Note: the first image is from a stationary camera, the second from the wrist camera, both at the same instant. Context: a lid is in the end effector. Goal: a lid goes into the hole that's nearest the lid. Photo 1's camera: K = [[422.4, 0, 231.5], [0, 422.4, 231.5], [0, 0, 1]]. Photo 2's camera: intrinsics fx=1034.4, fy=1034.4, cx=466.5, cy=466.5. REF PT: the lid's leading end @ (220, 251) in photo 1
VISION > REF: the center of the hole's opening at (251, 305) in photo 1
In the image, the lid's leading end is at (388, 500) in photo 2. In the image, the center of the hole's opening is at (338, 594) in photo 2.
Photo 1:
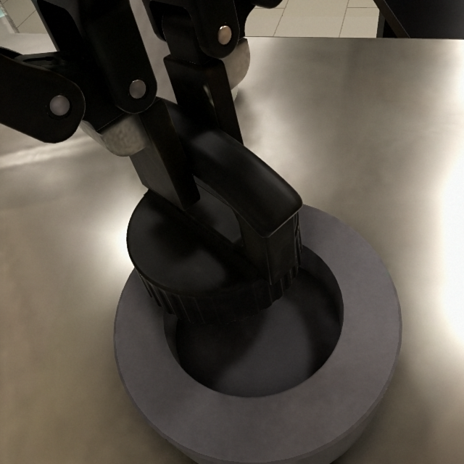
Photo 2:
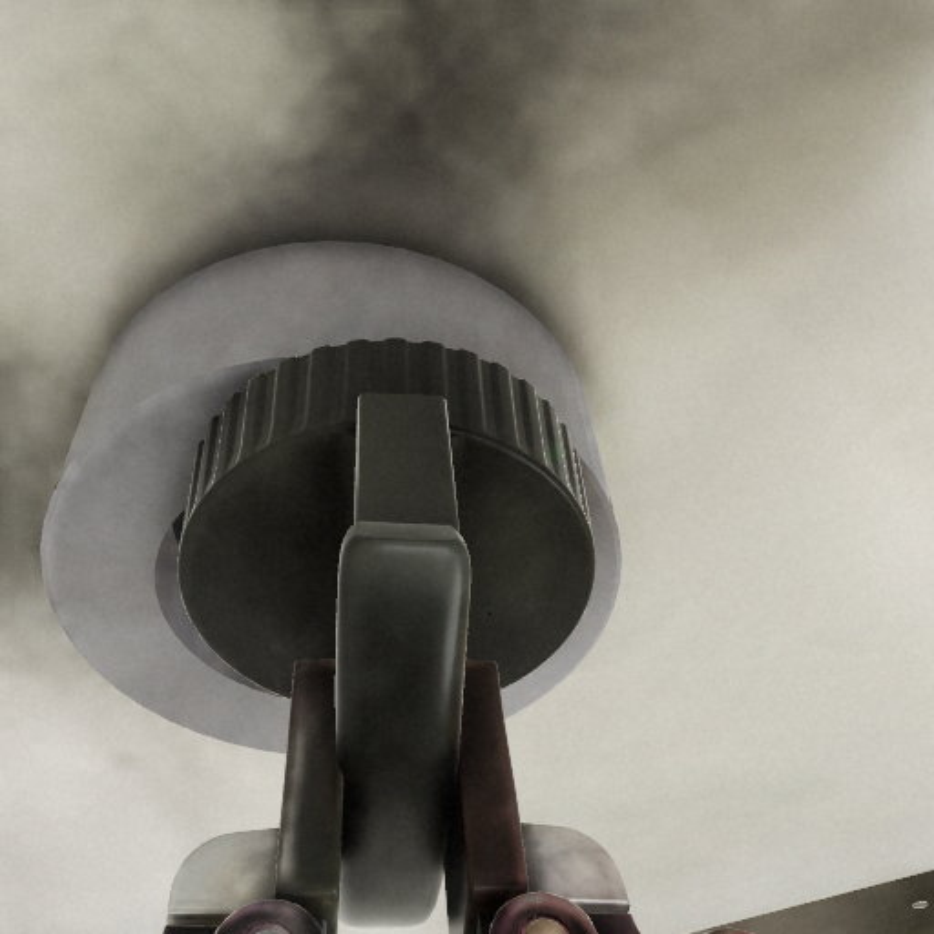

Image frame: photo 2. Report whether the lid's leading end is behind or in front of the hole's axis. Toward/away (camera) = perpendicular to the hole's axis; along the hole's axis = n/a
in front
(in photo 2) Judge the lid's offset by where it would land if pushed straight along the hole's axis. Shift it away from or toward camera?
Away
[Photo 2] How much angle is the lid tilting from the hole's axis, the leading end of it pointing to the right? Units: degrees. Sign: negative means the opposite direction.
-1
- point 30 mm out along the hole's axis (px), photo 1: (241, 264)
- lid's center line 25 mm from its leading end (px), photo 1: (209, 214)
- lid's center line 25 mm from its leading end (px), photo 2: (391, 602)
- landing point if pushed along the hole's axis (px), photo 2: (388, 493)
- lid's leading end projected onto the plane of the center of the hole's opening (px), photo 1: (221, 254)
